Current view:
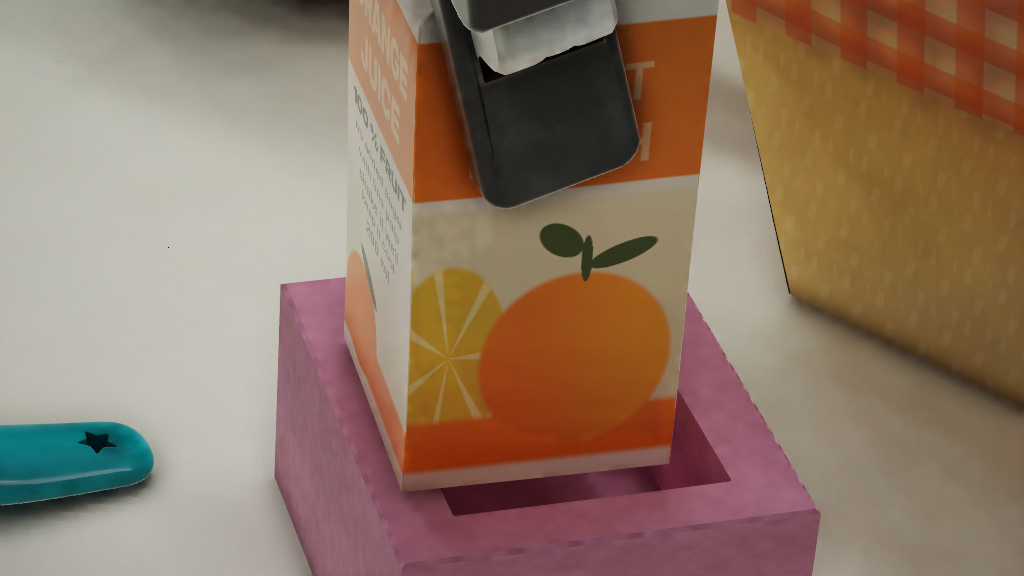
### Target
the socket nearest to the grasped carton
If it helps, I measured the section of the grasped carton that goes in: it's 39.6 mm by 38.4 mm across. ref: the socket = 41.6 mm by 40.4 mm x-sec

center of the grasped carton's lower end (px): [503, 398]
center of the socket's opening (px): [550, 416]
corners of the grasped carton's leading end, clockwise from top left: [343, 334], [597, 309], [669, 464], [400, 494]
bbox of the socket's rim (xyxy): [377, 324, 731, 517]
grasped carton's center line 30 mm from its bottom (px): [516, 227]
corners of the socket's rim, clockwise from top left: [377, 354], [641, 324], [731, 481], [450, 517]
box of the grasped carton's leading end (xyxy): [343, 309, 669, 494]
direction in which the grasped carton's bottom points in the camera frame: [-0.06, 0.82, 0.57]
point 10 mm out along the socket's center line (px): [555, 359]
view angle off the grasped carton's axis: 53.1°
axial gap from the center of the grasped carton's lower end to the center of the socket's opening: 1.1 mm
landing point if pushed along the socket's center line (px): [502, 404]
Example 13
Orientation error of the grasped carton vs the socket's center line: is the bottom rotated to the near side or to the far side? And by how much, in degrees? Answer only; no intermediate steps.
far side, 1.6°
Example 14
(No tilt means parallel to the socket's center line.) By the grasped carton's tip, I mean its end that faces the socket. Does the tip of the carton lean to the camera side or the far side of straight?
It leans to the far side, by 1.6°.
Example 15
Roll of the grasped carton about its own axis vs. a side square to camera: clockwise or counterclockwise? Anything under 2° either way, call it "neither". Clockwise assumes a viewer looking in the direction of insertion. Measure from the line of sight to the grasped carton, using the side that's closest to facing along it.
counterclockwise
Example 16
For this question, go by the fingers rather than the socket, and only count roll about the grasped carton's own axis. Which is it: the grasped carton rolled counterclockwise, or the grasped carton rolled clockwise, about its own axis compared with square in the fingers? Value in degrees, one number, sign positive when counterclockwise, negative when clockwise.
-5.7
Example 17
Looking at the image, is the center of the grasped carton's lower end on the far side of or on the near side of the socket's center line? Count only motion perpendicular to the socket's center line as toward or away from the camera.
far side
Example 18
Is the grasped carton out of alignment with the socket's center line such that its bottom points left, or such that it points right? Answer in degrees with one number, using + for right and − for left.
0.0
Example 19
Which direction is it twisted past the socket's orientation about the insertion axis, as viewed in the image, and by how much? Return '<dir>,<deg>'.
clockwise,2.1
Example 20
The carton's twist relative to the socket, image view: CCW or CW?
CW
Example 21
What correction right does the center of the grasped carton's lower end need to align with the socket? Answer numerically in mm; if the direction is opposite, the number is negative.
7.1
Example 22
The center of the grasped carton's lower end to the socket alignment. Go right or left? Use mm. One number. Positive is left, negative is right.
-7.1
